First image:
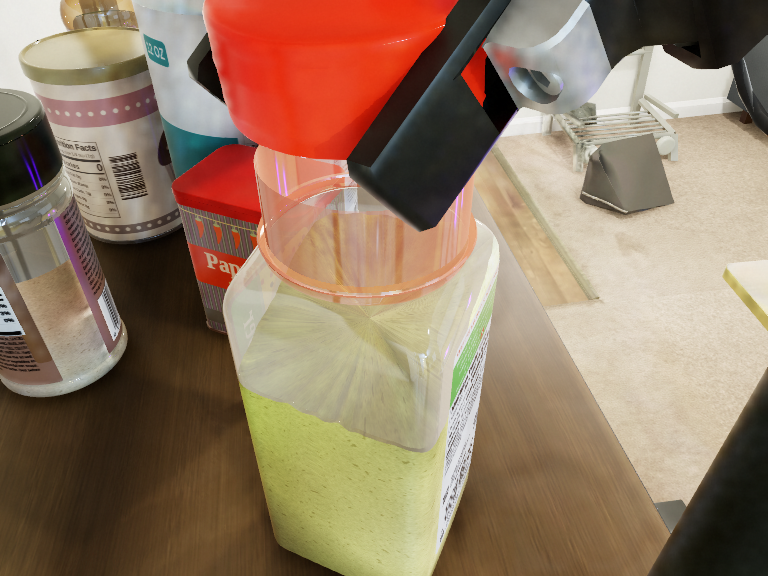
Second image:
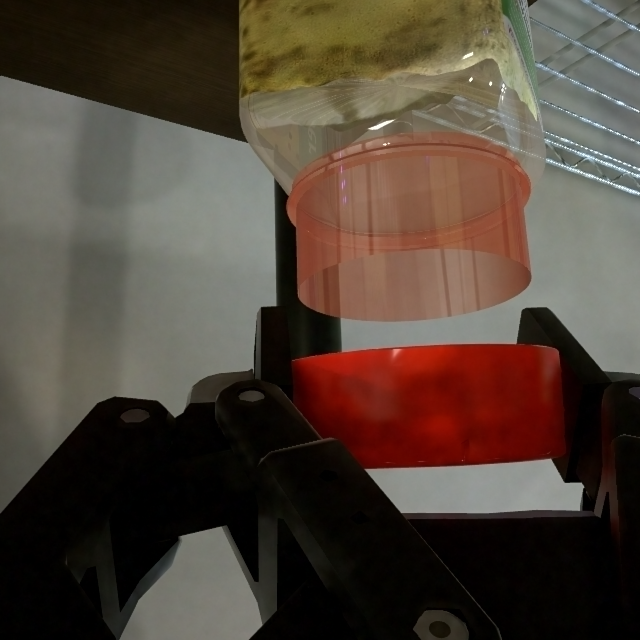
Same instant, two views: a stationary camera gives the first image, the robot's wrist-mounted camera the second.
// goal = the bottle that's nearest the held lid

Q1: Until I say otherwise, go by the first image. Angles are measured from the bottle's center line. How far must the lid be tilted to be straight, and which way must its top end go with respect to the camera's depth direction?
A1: 5 degrees, top end away from the camera
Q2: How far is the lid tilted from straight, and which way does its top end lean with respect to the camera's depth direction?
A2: 5 degrees, top end toward the camera
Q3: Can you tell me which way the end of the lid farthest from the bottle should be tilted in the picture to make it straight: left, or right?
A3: Right
